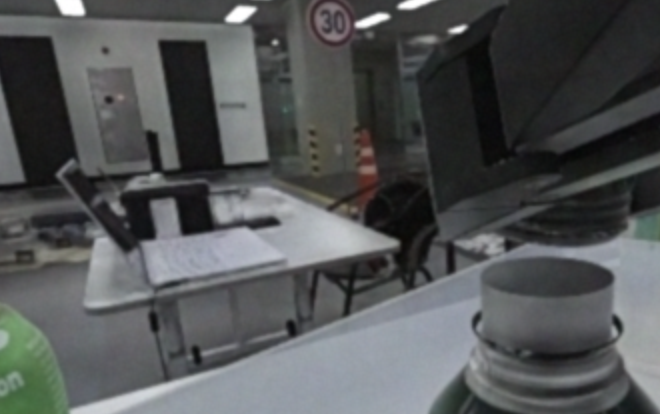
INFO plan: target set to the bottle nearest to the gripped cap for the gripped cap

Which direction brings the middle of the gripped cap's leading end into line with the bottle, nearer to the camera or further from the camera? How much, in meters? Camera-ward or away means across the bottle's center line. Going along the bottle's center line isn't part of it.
0.0000 m

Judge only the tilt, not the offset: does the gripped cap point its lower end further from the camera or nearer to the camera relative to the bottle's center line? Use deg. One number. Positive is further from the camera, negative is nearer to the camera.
4

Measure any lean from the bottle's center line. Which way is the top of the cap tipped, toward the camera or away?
toward

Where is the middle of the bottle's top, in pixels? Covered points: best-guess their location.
[545, 274]

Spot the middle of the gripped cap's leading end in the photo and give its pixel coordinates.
[545, 223]

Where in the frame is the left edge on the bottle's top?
[479, 273]

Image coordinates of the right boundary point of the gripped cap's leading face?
[624, 232]

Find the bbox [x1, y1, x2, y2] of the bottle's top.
[480, 256, 614, 297]

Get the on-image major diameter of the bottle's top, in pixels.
134 px

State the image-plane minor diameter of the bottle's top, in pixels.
41 px

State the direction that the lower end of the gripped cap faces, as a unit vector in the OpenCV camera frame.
[-0.05, 0.94, 0.33]

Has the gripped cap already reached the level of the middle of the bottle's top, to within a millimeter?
no

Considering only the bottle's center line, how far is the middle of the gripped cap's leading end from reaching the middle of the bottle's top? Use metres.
0.0133 m

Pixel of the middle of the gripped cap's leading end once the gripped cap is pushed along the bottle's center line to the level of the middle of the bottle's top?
[545, 274]

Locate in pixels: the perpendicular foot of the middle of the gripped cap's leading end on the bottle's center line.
[545, 223]

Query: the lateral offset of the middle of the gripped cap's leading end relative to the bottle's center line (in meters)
0.0001 m
